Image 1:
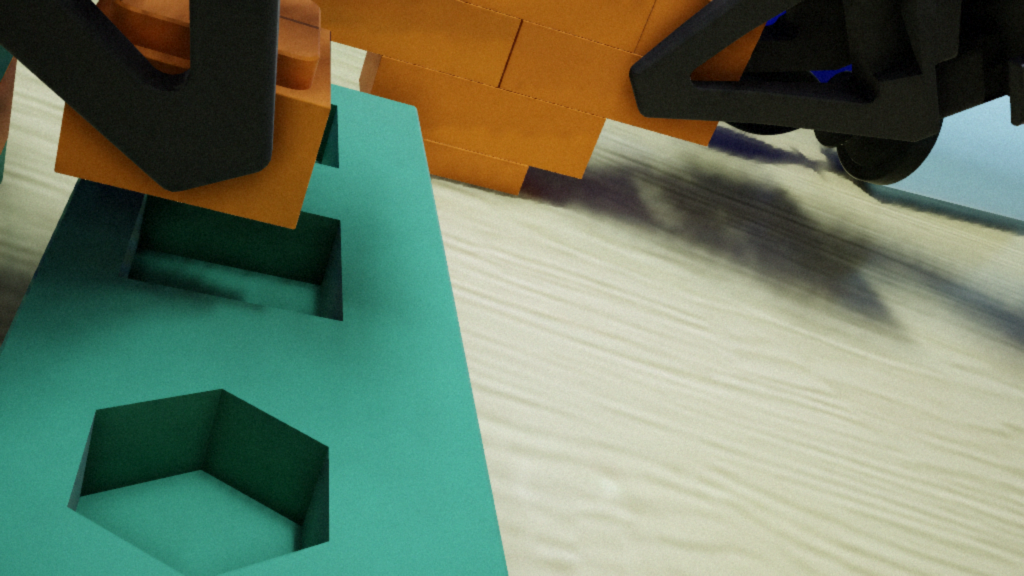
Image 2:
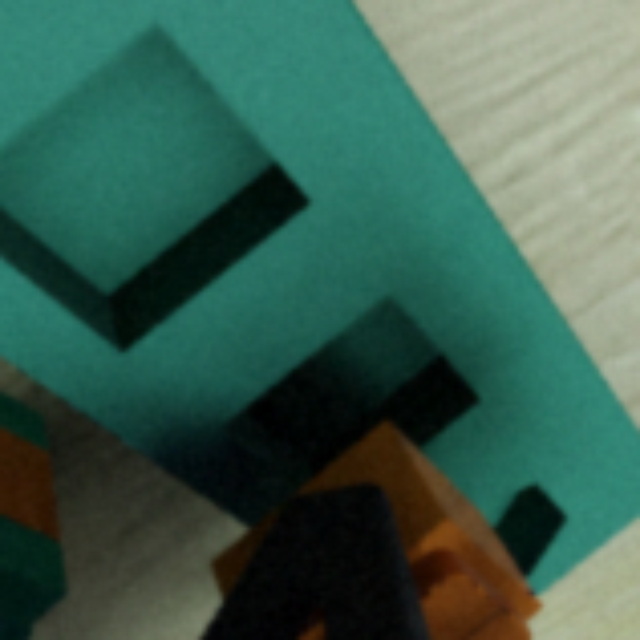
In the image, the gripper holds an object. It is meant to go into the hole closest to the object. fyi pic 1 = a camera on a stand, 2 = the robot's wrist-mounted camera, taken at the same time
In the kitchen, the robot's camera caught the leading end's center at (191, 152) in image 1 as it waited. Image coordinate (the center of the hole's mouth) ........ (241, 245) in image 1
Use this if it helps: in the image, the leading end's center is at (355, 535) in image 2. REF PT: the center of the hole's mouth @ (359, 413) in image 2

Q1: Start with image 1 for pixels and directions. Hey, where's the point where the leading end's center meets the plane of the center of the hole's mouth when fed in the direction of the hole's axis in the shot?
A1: (173, 242)

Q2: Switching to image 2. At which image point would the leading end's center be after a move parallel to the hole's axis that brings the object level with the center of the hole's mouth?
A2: (320, 463)

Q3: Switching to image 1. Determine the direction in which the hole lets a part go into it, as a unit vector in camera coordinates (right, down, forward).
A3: [-0.33, 0.82, 0.46]

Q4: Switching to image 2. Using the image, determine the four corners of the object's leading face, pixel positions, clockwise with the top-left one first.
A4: (208, 562), (386, 418), (481, 512), (327, 636)

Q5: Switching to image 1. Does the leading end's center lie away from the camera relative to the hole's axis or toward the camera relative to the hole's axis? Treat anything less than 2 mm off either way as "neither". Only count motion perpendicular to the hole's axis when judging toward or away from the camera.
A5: toward

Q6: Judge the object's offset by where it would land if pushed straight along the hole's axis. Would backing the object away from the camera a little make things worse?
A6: No

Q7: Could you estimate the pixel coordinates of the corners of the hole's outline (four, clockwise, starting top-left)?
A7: (150, 176), (340, 220), (343, 321), (117, 276)

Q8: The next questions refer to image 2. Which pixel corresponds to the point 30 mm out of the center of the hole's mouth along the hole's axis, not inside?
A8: (438, 556)

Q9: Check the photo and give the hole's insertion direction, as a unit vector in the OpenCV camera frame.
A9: [-0.38, -0.49, 0.78]

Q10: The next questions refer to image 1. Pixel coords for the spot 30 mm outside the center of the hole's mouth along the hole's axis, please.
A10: (284, 74)

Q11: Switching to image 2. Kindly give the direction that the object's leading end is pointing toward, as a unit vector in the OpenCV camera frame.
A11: [-0.40, -0.49, 0.78]

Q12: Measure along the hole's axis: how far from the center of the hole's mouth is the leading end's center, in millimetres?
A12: 16 mm

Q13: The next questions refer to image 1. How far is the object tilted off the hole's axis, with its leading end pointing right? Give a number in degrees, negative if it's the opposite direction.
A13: -0.9
